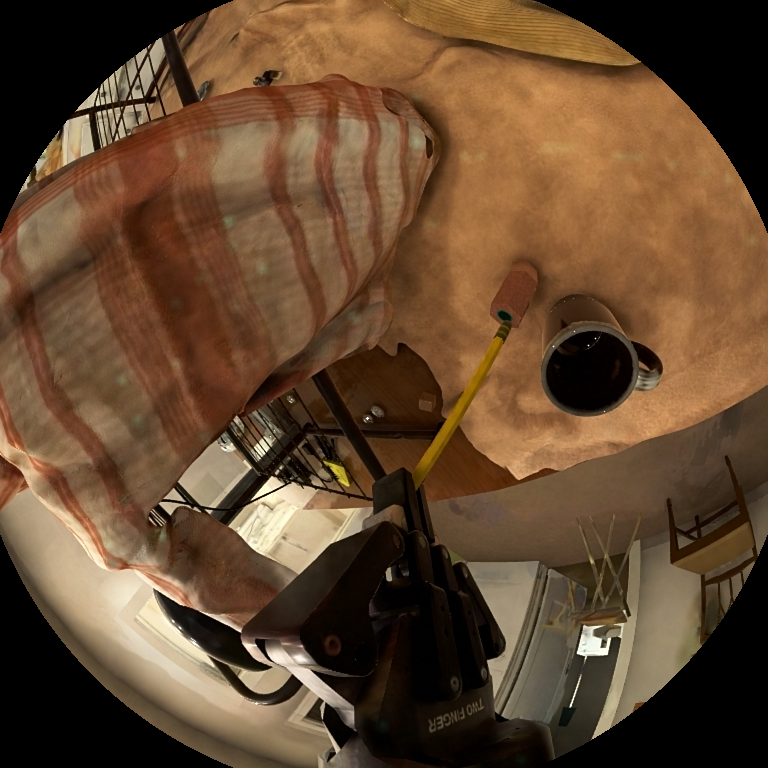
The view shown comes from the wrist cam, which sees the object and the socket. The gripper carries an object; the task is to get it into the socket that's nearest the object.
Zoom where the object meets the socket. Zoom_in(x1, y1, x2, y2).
zoom_in(460, 280, 560, 380)
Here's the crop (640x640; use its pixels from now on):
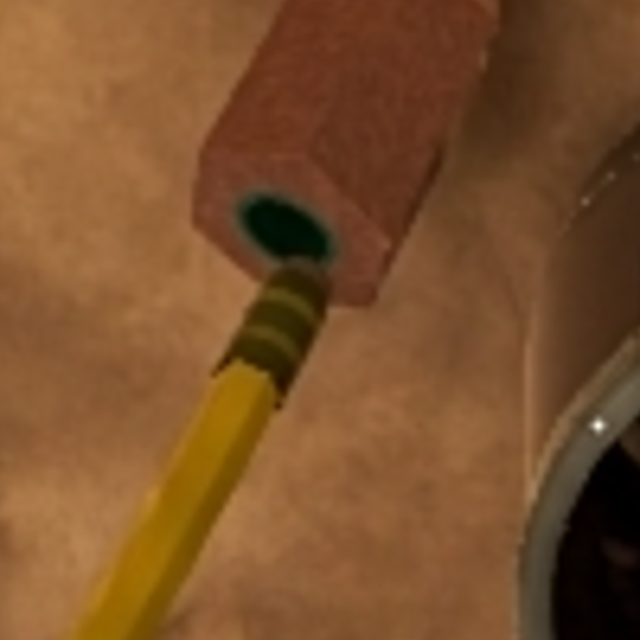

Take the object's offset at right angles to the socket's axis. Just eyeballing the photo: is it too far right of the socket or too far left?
It's too far right.

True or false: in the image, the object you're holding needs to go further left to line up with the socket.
True

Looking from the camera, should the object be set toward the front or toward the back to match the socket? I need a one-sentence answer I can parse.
It should be set toward the back.

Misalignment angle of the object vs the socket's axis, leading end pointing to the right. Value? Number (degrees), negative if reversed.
-0.5

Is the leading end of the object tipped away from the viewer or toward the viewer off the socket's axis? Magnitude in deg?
away, 8.8°

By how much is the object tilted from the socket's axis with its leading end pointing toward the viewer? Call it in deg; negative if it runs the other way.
-8.8

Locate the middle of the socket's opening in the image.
(285, 232)

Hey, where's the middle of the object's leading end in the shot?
(307, 274)

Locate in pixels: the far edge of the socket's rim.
(274, 254)

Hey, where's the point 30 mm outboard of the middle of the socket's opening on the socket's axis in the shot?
(174, 433)

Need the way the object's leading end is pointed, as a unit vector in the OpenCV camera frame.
[0.57, -0.76, 0.32]

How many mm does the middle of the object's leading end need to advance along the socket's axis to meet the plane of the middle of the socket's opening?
9.8 mm

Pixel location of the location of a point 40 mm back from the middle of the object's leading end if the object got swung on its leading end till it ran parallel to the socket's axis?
(142, 572)

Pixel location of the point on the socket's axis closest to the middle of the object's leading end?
(251, 295)

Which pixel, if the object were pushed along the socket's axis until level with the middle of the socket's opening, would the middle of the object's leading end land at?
(341, 209)
